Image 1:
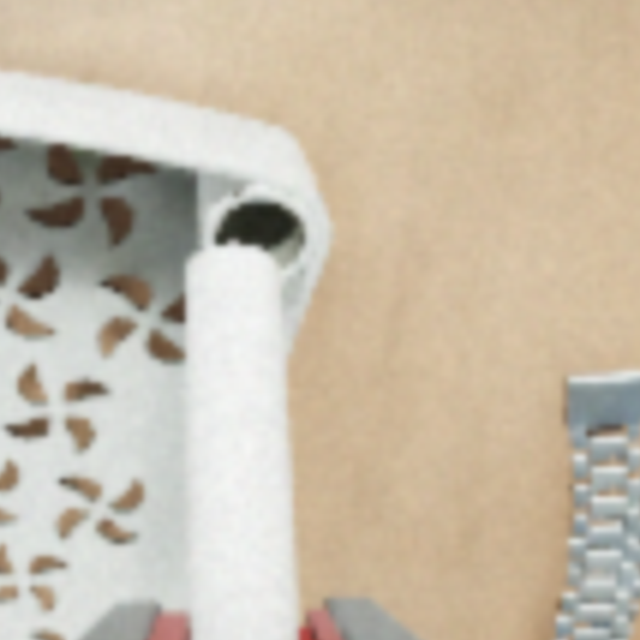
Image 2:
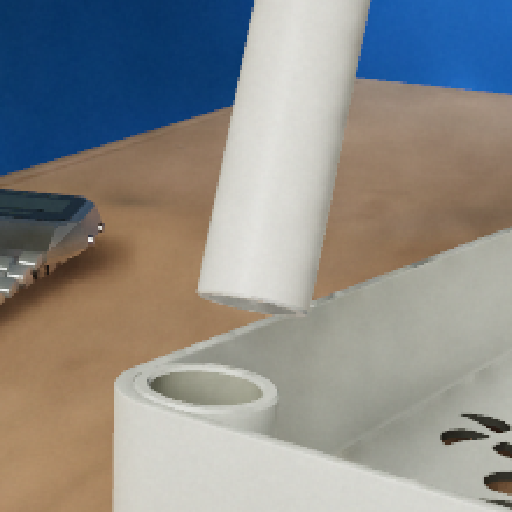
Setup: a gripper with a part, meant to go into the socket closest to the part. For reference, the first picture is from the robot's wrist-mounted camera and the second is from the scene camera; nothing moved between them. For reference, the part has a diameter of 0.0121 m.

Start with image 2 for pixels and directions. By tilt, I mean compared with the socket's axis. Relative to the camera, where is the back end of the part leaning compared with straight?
Away from the camera
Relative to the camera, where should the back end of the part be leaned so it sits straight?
Toward the camera
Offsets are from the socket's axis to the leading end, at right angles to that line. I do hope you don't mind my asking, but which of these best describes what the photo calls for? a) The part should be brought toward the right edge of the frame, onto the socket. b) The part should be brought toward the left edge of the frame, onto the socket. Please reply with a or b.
b
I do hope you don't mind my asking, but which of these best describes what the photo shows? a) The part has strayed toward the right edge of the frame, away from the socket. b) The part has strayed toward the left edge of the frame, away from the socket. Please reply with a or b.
a
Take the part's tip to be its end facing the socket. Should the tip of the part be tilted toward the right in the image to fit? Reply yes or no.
yes
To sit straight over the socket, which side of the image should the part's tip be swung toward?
Right
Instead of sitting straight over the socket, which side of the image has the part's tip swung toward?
Left
